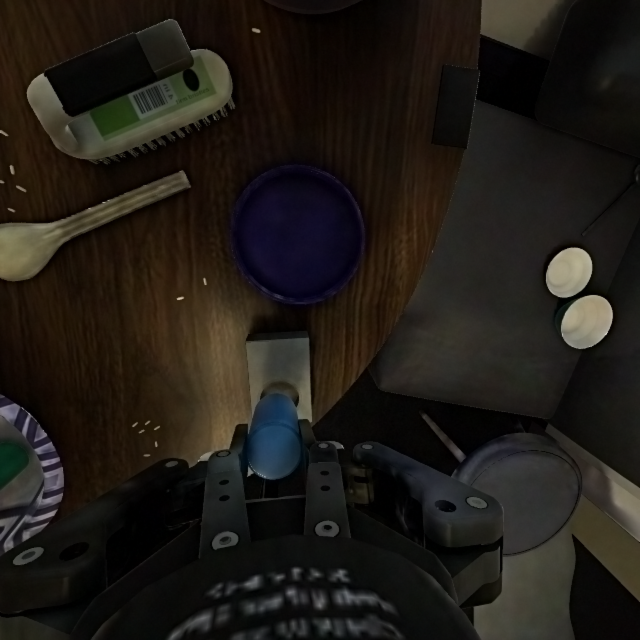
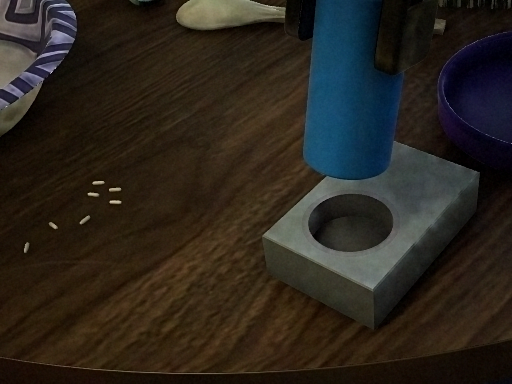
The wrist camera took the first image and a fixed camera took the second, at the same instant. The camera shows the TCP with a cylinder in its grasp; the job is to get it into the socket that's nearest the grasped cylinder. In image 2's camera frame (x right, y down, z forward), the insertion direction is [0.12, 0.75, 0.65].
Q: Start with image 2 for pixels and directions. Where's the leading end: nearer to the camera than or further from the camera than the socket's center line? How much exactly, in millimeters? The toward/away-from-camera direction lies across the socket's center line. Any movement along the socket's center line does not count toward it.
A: further, 3 mm
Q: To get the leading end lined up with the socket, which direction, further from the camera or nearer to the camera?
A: nearer
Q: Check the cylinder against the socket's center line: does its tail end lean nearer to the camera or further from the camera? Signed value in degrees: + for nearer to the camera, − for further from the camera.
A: -9
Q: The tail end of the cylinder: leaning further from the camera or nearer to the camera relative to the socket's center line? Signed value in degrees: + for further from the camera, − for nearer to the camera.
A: 9
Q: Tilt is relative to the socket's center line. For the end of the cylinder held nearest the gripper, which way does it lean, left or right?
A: right
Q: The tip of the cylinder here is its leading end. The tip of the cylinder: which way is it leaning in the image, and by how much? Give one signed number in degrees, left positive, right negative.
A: 9°
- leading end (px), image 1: x=275, y=413
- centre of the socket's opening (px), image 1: x=279, y=399
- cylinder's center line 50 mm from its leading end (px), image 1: x=274, y=443
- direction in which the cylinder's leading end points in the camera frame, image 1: [-0.13, -0.02, 0.99]
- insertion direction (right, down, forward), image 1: [-0.11, -0.23, 0.97]
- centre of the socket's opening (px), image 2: x=350, y=221
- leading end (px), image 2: x=346, y=158
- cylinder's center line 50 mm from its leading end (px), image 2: x=363, y=14
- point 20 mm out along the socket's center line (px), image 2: x=348, y=178
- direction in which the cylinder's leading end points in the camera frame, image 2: [-0.04, 0.85, 0.53]
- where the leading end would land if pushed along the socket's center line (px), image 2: x=349, y=215
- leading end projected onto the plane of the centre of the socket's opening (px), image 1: x=276, y=396
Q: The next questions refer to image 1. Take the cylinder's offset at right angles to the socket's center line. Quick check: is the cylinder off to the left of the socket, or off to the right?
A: It's off to the left.
